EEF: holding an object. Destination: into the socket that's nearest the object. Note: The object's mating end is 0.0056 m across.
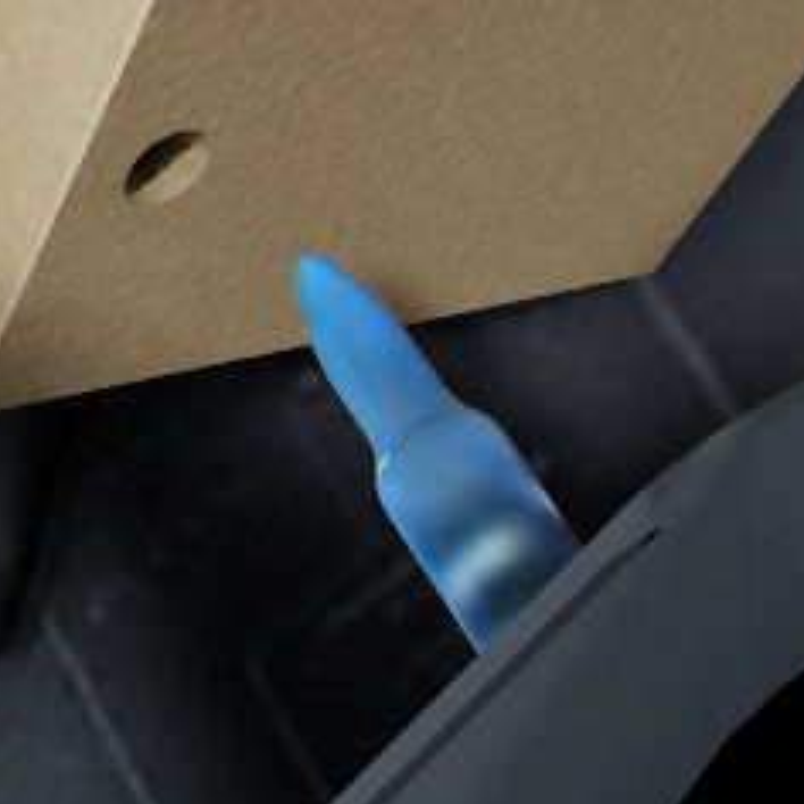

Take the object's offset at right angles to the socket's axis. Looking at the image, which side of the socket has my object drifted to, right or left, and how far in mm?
Right, 3.3 mm

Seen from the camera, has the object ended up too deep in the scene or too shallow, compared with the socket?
Too shallow

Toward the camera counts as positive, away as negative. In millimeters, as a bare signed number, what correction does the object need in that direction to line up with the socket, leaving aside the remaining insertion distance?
-2.9

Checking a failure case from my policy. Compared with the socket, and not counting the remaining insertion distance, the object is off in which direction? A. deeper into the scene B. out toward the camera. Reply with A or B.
B
